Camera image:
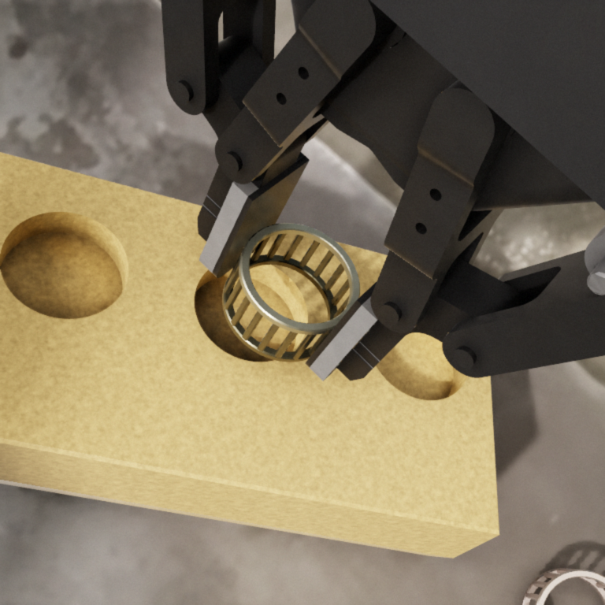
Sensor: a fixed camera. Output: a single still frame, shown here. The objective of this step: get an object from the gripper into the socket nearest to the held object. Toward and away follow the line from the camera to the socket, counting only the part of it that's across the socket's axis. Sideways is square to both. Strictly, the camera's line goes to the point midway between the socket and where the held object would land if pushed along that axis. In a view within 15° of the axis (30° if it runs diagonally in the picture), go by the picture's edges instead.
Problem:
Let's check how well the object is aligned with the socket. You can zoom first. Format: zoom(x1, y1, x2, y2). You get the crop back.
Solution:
zoom(150, 180, 440, 470)
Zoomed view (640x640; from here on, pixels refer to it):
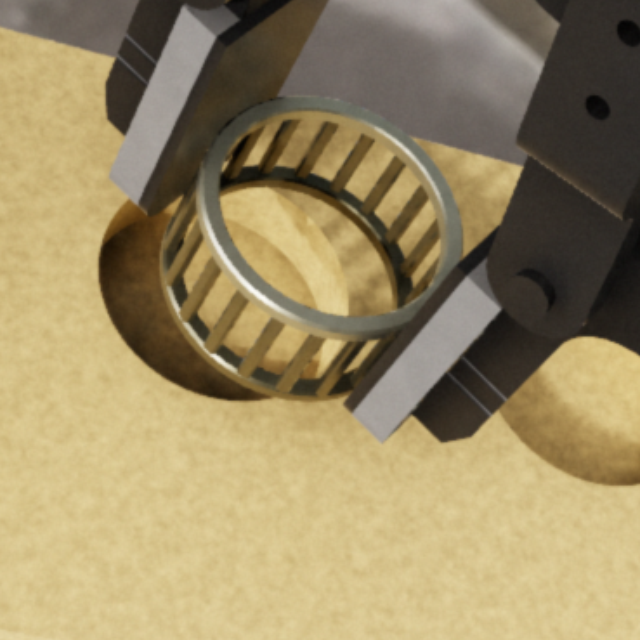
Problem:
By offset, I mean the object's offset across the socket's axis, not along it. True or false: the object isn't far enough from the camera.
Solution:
True
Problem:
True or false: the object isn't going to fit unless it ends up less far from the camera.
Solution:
False
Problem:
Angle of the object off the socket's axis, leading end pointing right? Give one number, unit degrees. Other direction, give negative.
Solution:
0
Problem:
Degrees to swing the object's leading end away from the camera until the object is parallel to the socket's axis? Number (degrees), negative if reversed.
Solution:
+1
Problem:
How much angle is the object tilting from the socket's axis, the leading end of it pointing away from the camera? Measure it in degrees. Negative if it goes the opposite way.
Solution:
-1
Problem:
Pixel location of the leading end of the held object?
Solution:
[286, 284]
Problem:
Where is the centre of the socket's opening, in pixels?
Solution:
[225, 283]
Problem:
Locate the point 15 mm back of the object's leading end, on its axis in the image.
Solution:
[326, 222]
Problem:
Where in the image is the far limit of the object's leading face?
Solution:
[340, 196]
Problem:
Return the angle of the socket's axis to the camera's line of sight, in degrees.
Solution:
34°
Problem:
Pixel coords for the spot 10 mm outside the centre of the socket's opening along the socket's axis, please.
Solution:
[247, 246]
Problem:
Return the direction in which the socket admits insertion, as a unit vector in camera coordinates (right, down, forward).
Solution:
[-0.33, 0.48, 0.81]
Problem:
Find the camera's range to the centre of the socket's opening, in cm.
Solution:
25.5 cm
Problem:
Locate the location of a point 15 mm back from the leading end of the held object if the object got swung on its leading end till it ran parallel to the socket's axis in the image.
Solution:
[325, 224]
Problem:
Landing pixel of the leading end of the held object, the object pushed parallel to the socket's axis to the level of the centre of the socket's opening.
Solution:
[247, 342]
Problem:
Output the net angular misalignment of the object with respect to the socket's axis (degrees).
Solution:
1°
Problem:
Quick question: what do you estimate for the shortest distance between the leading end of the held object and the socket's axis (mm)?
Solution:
9 mm
